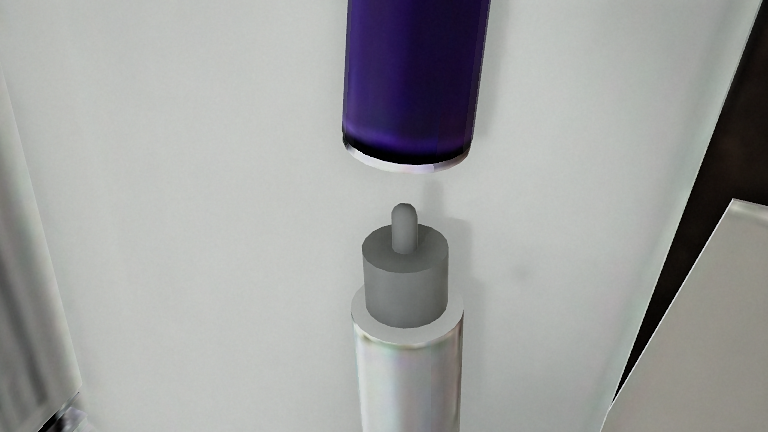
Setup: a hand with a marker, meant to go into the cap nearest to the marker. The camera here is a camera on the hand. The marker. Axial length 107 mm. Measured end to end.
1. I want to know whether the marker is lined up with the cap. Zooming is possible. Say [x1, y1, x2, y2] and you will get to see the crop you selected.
[240, 22, 650, 432]
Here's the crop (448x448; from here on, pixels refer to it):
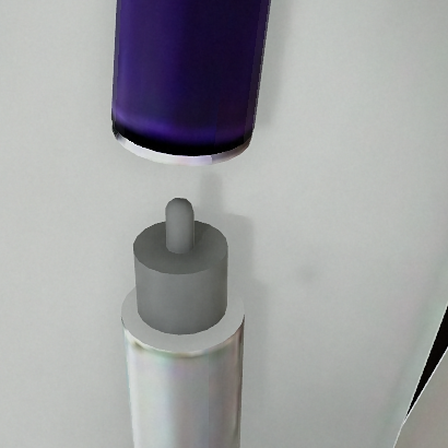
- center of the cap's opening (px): (181, 129)
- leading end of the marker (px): (179, 199)
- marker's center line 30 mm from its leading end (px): (184, 419)
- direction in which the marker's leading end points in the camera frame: [-0.04, -0.84, -0.54]
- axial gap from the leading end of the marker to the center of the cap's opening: 0.66 cm
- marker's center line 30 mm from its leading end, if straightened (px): (159, 411)
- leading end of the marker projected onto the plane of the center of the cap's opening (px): (184, 138)
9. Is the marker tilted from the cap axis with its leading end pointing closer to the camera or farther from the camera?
farther
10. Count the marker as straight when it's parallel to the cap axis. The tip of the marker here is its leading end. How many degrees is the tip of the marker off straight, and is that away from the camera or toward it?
1.9°, away from the camera
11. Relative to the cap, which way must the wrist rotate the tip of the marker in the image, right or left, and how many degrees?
Right, 5.8 degrees
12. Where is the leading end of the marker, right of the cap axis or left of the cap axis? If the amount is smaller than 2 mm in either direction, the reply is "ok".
ok
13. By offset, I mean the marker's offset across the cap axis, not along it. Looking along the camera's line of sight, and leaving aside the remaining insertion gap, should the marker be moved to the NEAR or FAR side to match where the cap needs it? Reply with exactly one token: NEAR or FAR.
FAR
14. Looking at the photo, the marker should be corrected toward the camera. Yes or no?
No
